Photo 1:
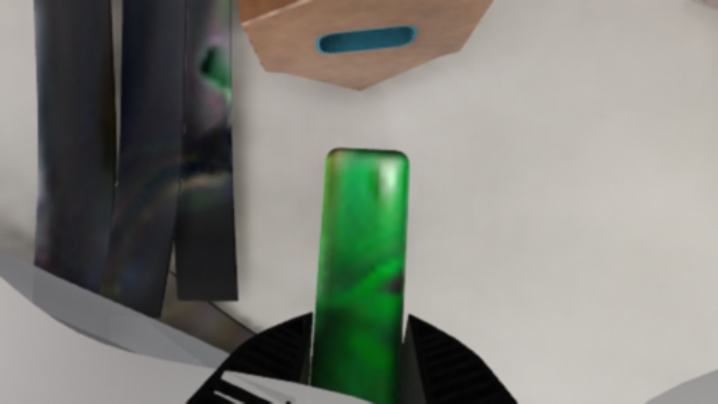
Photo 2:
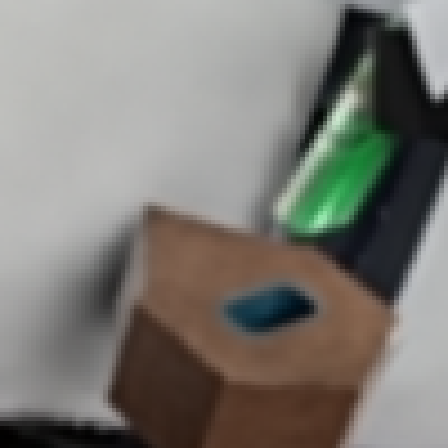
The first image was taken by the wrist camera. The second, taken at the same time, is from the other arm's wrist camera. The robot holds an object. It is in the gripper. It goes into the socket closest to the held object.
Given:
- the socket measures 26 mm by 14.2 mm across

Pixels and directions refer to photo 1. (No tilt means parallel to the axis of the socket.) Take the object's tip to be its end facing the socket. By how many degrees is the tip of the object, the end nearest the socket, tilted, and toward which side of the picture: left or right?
11° to the right
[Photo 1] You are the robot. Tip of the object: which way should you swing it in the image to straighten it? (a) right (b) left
b
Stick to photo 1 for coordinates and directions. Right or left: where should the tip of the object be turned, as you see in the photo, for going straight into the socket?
left
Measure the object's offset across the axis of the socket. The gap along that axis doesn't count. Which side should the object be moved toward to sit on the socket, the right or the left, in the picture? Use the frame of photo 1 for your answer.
right
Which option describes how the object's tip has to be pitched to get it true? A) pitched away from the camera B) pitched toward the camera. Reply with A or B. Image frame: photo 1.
B
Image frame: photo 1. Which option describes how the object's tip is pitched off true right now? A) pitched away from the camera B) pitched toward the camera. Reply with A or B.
A
